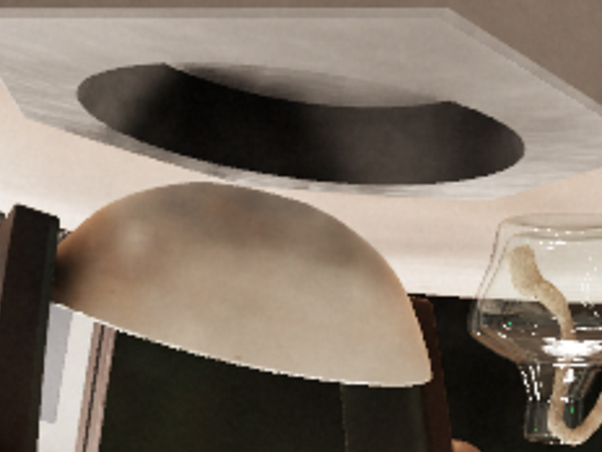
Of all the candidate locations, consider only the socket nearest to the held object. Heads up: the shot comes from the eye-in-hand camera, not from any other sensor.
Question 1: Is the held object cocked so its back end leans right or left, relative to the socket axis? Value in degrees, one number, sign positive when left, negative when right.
5
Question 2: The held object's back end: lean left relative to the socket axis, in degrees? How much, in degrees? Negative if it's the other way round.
5
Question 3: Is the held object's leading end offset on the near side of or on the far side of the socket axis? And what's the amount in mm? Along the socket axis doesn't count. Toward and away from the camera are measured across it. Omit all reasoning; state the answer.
far side, 20.9 mm
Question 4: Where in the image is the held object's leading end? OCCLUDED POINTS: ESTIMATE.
[260, 195]
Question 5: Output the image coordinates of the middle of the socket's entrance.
[298, 141]
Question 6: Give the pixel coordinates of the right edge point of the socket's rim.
[512, 166]
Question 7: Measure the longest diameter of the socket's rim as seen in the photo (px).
452 px
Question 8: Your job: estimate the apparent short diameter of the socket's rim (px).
108 px
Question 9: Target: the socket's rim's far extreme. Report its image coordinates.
[289, 178]
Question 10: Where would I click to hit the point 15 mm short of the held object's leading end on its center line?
[240, 282]
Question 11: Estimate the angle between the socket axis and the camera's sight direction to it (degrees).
77°
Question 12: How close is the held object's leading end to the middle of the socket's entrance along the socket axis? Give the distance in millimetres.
5.6 mm
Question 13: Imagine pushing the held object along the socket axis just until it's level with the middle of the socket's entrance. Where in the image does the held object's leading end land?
[265, 163]
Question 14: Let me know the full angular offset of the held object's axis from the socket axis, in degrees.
5°
